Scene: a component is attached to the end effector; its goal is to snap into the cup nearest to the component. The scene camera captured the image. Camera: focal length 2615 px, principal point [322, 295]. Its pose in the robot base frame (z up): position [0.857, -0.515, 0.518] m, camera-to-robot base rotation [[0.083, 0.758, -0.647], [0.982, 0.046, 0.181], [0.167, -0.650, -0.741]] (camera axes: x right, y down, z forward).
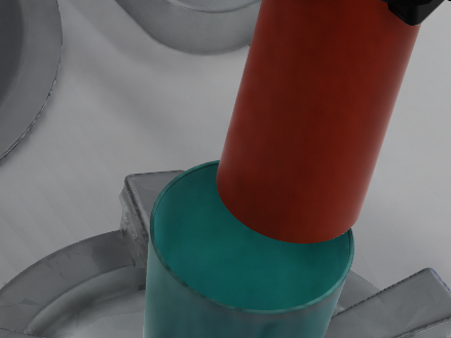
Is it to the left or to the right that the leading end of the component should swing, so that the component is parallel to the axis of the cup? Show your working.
Leading end at [289, 191]
50 mm back along its center line: [335, 26]
If it were straight, that would be at [325, 34]
The difference has a component of 8.4 px to the right
At about 4.61 px/mm, that's 8.4 / 4.61 = 1.8 mm
Its top leans asin(1.8 / 50) = 2° that way, so its leading end points to the left
So: Right
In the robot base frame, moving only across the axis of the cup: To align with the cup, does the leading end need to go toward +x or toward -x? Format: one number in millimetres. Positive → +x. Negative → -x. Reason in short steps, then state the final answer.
Move to the right ≈ -6.0 mm, along [0.23, 0.97, 0.00]
Move further from the camera ≈ -11.0 mm, along [-0.97, 0.23, 0.00]
x: -6.0 × 0.23 + -11.0 × -0.97 = 9.3 mm
So: +9.3
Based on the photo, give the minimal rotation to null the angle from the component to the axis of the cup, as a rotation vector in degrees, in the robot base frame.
[3, 3, 0]
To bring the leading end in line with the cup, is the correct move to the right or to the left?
Left
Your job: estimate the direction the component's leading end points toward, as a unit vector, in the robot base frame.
[0.06, -0.05, -1.00]
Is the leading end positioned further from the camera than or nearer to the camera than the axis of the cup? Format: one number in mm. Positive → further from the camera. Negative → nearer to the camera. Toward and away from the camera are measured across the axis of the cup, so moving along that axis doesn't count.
+11.0
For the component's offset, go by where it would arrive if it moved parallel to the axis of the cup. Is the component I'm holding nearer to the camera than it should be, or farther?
It's farther than it should be.
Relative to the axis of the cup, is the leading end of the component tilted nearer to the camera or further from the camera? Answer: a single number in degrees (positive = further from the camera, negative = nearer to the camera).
-4
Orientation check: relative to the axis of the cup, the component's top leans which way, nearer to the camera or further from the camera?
Further
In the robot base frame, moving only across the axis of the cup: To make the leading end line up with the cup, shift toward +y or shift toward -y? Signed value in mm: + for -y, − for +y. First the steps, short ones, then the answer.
Move to the right ≈ -6.0 mm, along [0.23, 0.97, 0.00]
Move further from the camera ≈ -11.0 mm, along [-0.97, 0.23, 0.00]
y: -6.0 × 0.97 + -11.0 × 0.23 = -8.4 mm
So: +8.4
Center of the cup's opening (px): [252, 234]
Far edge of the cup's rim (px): [268, 164]
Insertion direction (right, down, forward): [-0.17, 0.65, 0.74]
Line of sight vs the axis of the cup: 43 degrees
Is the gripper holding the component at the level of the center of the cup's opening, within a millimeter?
No
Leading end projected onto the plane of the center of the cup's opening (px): [285, 206]
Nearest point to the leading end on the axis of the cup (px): [256, 219]
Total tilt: 4 degrees
